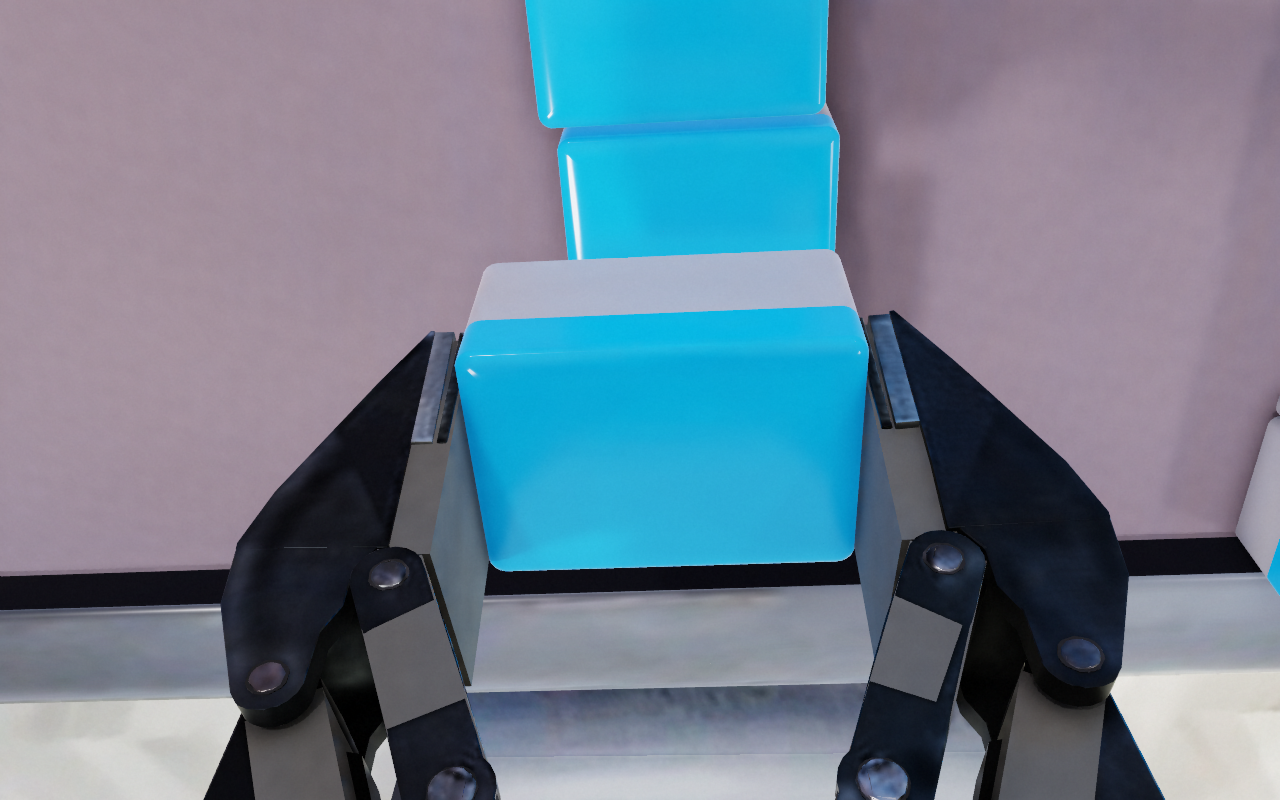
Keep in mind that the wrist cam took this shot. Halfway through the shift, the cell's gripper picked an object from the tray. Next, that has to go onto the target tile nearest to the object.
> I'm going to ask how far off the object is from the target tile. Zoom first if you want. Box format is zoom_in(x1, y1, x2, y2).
zoom_in(450, 140, 990, 680)
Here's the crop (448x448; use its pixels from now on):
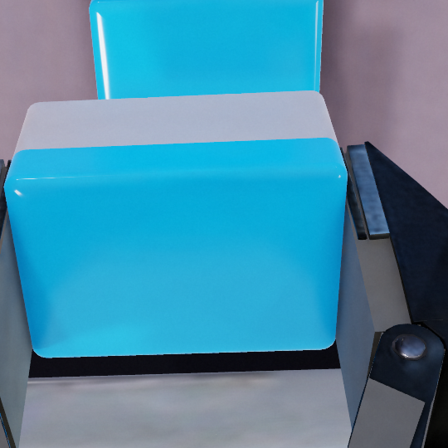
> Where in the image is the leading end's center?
[178, 183]
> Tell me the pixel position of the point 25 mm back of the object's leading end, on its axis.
[178, 265]
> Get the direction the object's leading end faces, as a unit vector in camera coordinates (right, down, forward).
[0.02, -0.55, 0.83]
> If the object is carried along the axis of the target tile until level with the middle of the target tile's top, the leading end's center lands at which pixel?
[180, 84]
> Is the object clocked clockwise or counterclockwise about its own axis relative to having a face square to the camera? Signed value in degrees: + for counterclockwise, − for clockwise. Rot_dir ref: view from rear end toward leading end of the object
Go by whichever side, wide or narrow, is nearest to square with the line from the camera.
2
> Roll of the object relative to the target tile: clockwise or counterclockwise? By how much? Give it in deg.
0 deg
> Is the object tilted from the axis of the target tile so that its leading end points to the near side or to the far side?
Near side
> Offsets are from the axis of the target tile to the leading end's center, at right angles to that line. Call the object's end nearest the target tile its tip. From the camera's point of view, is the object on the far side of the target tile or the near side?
The far side
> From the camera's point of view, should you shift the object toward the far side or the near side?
The near side
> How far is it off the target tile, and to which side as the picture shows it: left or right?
6.1 mm to the left
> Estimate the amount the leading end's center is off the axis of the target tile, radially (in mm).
6.4 mm
